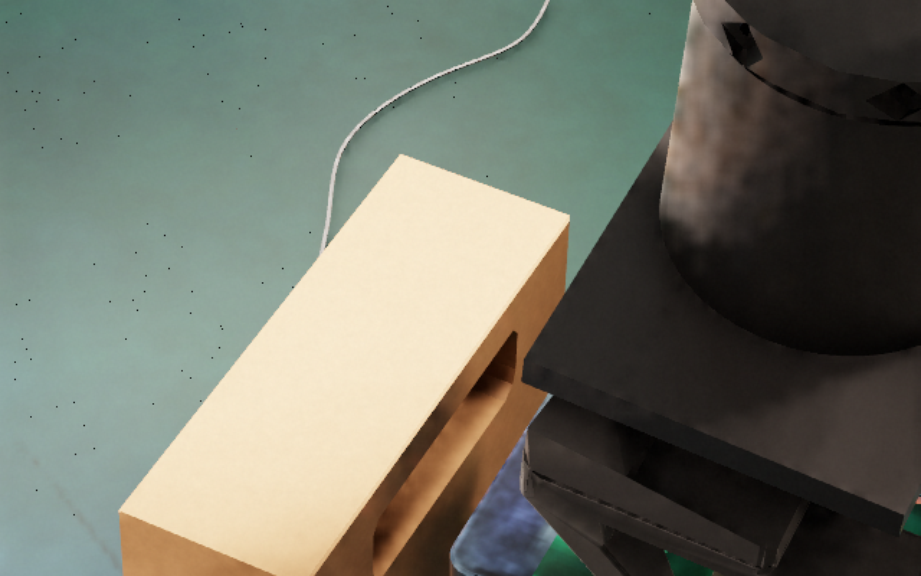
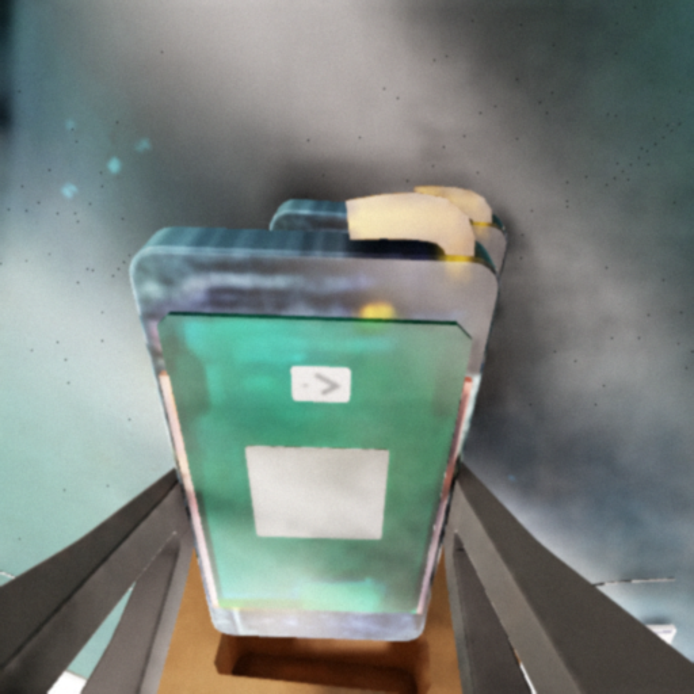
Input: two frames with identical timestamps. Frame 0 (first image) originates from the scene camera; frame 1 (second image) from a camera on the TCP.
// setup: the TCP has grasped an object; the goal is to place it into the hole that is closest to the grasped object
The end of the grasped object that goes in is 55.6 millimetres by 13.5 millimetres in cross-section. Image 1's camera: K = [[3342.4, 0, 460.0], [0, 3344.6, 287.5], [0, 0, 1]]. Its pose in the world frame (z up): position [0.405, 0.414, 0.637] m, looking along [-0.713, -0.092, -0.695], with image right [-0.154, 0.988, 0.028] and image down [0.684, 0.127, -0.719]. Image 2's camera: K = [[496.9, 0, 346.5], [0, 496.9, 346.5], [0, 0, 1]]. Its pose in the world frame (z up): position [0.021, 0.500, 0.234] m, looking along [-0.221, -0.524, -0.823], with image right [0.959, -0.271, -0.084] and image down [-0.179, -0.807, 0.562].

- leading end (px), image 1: (504, 478)
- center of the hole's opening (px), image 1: (446, 454)
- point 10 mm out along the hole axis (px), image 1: (493, 472)
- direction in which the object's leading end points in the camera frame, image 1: [-0.90, -0.33, 0.30]
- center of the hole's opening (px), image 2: (324, 649)
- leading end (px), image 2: (319, 618)
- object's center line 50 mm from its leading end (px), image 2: (318, 501)
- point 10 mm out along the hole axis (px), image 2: (324, 631)
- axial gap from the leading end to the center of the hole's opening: 11.6 mm
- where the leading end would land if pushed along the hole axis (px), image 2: (318, 638)
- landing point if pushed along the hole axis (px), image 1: (451, 457)

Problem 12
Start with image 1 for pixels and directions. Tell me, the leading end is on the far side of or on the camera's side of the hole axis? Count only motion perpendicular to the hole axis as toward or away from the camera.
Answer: far side

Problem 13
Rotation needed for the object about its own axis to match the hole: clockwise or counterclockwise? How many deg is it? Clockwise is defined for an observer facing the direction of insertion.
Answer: clockwise, 3 degrees

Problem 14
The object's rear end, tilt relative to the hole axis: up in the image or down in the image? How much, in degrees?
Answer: 0 degrees
